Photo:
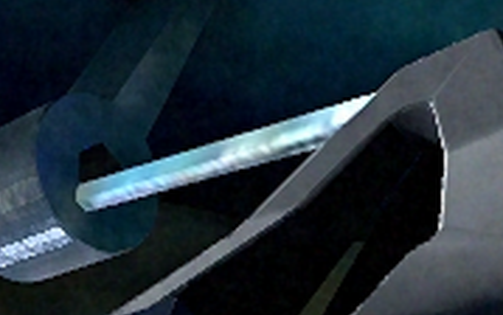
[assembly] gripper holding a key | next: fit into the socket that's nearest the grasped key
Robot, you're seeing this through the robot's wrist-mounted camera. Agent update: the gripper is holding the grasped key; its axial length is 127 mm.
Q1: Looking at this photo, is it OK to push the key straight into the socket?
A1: No. Tilt the key's back end 3.1° up in the image and 7.1° away from the camera, pivoting on its leading end. Shift the key 3.4 mm up in the image and 6.6 mm away from the camera. Then guide it straight in.
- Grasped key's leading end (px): [87, 196]
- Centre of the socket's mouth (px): [99, 171]
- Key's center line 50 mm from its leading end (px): [298, 135]
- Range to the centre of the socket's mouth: 21.2 cm
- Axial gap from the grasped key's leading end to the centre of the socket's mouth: 1.3 mm
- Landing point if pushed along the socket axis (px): [83, 198]
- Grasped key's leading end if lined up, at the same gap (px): [104, 169]
